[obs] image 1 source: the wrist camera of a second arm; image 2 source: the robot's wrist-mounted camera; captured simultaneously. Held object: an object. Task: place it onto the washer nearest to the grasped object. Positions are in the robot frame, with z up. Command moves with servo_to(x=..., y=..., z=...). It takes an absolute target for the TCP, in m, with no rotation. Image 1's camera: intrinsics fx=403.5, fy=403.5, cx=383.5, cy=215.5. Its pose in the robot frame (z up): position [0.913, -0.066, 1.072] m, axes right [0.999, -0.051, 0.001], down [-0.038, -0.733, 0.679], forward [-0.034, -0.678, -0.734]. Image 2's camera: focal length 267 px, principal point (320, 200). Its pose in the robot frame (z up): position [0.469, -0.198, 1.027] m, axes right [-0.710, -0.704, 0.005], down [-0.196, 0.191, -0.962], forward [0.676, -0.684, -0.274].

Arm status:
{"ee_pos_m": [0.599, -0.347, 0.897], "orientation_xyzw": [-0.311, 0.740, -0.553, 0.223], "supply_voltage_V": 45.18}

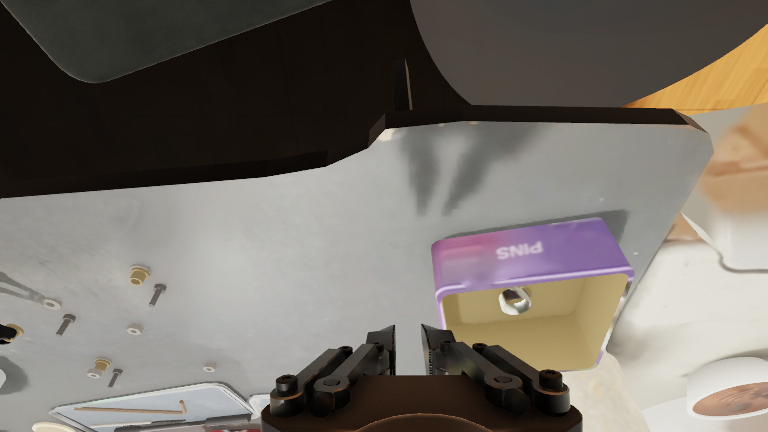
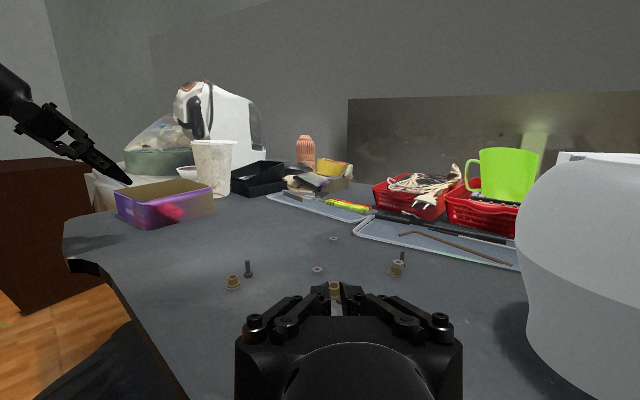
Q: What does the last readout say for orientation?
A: [-0.311, 0.740, -0.553, 0.223]

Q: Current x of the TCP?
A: 0.599 m
